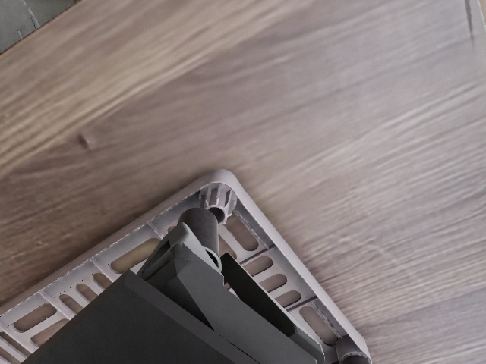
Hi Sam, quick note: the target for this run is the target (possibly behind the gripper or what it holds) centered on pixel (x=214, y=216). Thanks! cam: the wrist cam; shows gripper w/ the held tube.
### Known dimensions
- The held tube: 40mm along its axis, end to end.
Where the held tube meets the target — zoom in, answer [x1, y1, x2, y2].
[140, 180, 250, 290]
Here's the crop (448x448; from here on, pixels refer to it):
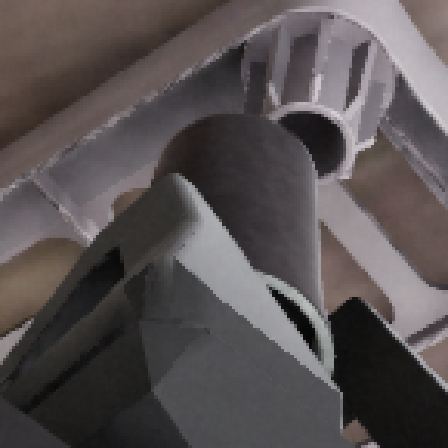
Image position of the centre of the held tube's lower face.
(236, 176)
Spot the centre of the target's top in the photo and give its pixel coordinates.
(305, 148)
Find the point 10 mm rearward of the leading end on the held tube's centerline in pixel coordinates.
(232, 217)
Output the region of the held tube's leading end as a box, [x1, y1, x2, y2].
[156, 108, 316, 242]
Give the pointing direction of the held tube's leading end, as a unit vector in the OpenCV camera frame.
[-0.04, -0.46, 0.89]
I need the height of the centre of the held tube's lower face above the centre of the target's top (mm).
5
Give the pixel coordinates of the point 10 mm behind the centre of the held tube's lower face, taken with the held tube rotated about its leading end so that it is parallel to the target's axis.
(225, 216)
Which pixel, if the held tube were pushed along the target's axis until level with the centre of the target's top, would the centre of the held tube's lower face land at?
(241, 158)
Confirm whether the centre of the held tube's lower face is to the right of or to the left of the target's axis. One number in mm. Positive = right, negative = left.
-8
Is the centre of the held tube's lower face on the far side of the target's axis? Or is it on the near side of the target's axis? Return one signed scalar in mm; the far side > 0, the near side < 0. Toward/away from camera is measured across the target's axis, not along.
4
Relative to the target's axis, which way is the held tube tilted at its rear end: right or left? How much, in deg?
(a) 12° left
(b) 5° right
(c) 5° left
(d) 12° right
b
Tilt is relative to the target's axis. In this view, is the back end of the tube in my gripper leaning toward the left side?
No
